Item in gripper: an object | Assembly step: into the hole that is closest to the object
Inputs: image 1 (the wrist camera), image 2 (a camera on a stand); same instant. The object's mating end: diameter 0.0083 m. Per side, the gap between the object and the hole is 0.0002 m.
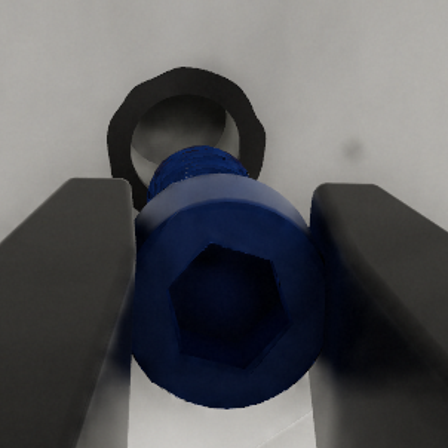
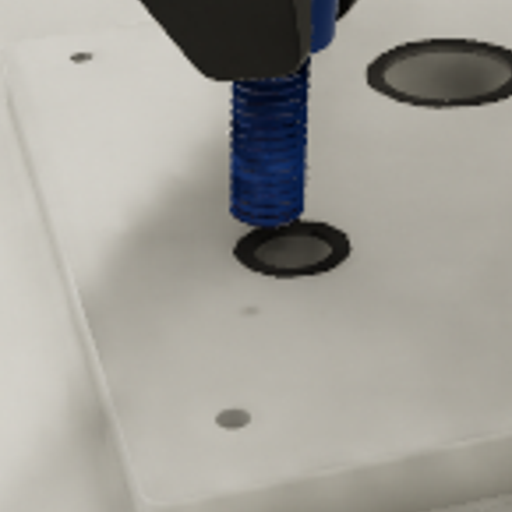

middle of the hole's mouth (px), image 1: [186, 148]
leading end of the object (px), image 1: [199, 196]
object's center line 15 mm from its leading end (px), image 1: [214, 246]
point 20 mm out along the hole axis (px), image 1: [214, 229]
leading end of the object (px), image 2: [267, 212]
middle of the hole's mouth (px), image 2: [293, 247]
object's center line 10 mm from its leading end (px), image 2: [270, 128]
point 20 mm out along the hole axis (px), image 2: [284, 81]
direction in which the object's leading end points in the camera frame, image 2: [-0.04, 0.83, 0.56]
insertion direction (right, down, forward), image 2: [0.05, 0.82, 0.57]
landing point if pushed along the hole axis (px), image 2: [269, 248]
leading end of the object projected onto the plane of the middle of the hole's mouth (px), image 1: [193, 179]
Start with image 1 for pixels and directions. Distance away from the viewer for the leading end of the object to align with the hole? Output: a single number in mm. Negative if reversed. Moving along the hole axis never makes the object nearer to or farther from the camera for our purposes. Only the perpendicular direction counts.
-2.6
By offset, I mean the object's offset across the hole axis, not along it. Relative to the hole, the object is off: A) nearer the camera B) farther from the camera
B
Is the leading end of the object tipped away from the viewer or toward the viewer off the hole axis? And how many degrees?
5 degrees away
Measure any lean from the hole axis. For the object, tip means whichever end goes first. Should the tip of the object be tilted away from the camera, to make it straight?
No
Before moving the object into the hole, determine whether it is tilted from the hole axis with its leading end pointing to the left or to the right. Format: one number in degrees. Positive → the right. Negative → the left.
+1
